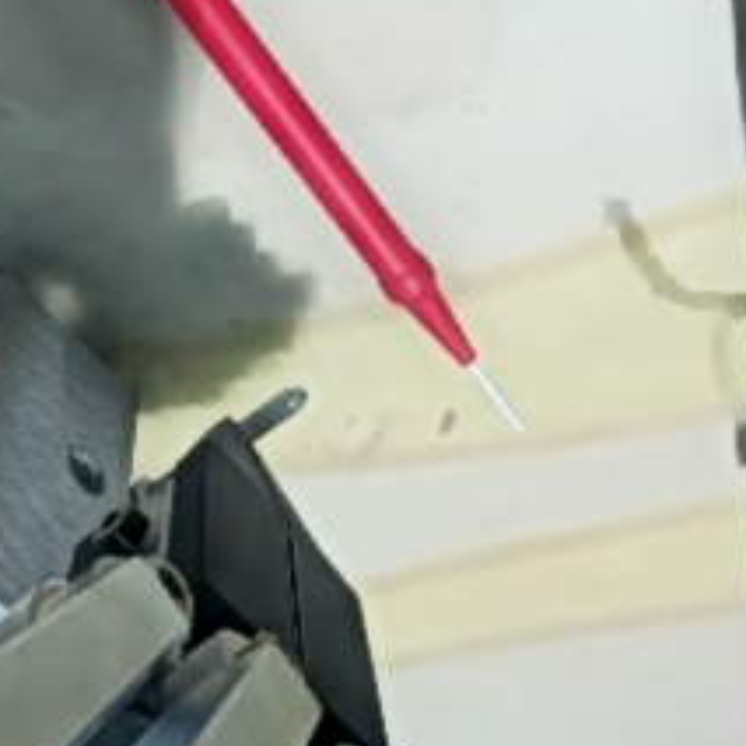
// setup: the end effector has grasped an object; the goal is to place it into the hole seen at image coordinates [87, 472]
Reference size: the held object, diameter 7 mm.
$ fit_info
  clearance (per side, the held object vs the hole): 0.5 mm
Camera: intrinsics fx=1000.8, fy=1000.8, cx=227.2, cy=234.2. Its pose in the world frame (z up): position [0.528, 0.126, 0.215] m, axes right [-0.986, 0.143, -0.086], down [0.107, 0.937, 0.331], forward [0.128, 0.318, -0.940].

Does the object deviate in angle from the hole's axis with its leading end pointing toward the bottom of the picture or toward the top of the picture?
Down
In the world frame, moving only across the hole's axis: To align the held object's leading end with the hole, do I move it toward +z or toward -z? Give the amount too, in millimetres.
-z, 9.5 mm
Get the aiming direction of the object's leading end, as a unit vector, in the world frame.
[0.83, 0.55, -0.06]
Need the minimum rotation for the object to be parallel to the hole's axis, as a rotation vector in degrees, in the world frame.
[2, -3, -3]
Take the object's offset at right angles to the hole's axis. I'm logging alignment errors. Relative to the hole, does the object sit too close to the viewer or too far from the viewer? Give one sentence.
It sits too close to the viewer.
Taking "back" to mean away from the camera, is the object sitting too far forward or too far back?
too far forward
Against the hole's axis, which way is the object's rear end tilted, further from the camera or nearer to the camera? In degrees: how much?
Nearer, 4 degrees
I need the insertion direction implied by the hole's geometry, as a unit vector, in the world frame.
[0.86, 0.50, 0.00]
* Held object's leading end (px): (140, 507)
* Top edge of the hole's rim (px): (73, 450)
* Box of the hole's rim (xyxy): [69, 449, 104, 495]
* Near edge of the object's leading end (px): (129, 514)
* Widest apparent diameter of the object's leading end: 46 px
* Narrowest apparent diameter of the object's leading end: 25 px
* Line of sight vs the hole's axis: 60 degrees
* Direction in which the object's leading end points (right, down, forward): [-0.74, 0.59, 0.33]
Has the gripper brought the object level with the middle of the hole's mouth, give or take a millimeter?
No
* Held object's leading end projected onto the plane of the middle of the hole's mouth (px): (98, 534)
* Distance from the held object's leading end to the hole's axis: 11.1 mm
